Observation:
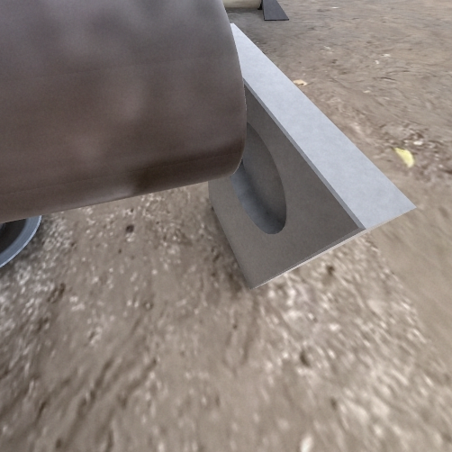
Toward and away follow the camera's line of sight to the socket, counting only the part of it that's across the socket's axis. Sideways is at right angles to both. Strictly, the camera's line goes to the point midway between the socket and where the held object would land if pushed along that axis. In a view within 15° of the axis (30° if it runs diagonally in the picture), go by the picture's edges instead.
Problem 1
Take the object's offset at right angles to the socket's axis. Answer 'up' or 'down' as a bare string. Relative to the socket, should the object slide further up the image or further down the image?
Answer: down

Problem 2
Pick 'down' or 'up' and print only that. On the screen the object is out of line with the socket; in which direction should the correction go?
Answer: down

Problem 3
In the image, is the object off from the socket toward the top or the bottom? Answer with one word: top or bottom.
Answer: top

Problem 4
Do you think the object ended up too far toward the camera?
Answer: Yes

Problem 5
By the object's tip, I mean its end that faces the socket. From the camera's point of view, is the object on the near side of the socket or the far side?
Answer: The near side.

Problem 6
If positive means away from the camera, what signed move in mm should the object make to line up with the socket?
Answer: +14 mm
